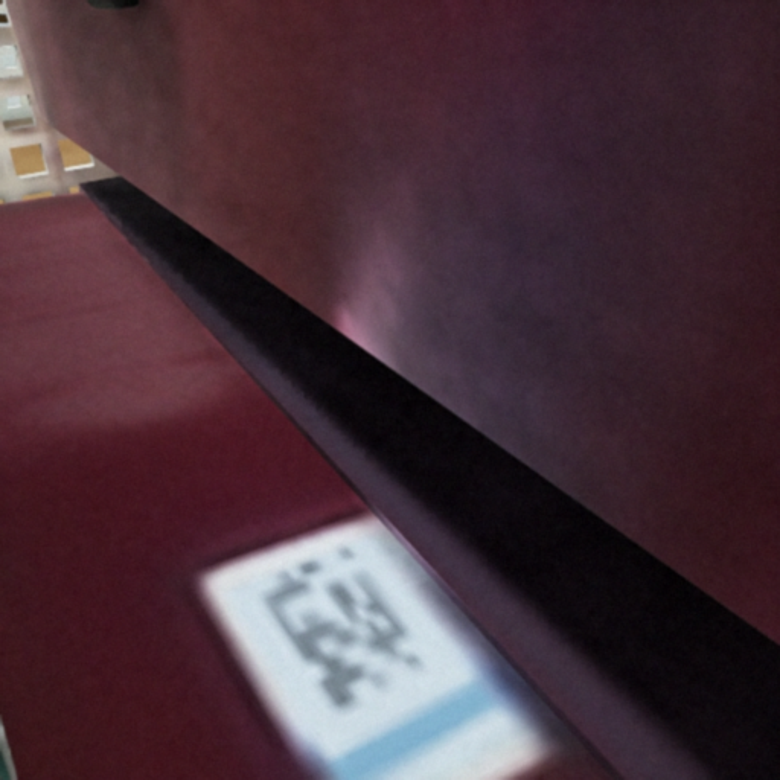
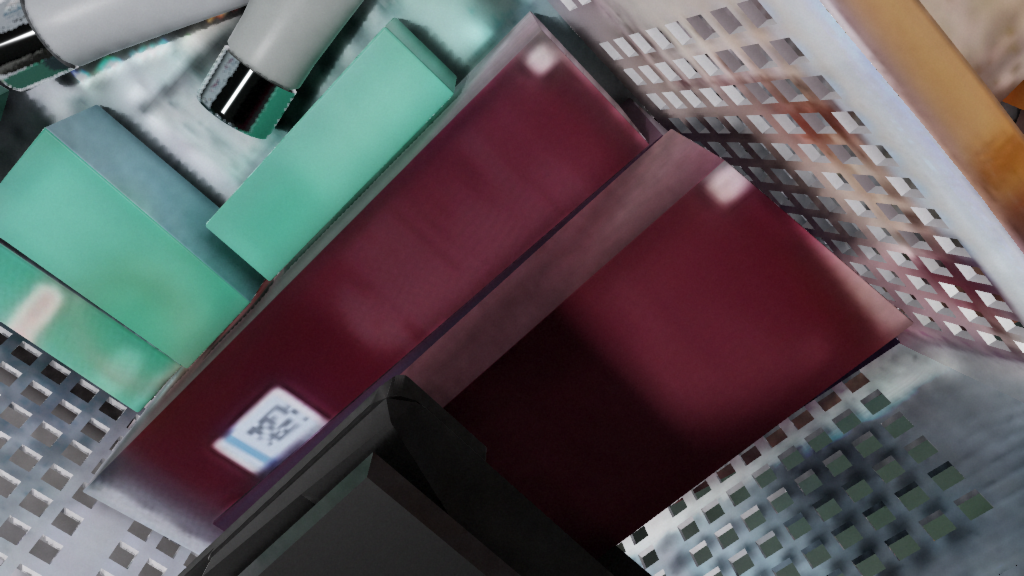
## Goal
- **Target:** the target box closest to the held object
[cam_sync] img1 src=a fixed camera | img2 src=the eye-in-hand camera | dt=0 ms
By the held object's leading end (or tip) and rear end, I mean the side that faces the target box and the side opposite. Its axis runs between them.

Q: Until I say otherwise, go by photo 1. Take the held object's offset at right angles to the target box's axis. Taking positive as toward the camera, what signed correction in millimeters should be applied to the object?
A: +1.0 mm
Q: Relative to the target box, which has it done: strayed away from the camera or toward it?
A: away
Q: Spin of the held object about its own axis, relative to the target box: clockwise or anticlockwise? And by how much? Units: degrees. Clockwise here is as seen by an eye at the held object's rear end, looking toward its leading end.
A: 1 deg anticlockwise
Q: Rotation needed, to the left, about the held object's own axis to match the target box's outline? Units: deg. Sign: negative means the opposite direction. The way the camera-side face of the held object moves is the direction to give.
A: 1
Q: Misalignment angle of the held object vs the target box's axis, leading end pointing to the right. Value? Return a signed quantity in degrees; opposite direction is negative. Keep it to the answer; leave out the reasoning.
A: 7
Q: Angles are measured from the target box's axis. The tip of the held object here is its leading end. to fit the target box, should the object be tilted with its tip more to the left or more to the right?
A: left
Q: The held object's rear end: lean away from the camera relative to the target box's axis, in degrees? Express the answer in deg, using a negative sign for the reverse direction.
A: 0
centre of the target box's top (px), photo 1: [387, 313]
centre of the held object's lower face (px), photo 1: [353, 175]
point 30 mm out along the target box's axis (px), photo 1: [388, 134]
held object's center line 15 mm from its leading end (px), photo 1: [339, 75]
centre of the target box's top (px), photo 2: [477, 396]
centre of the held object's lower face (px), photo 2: [475, 424]
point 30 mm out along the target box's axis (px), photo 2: [477, 451]
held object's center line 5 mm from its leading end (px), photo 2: [475, 432]
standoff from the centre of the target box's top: 23.5 mm
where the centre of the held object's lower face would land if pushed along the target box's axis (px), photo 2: [476, 382]
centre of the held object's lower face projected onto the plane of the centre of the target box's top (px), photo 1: [355, 311]
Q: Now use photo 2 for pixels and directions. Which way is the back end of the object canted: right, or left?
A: It's canted left.
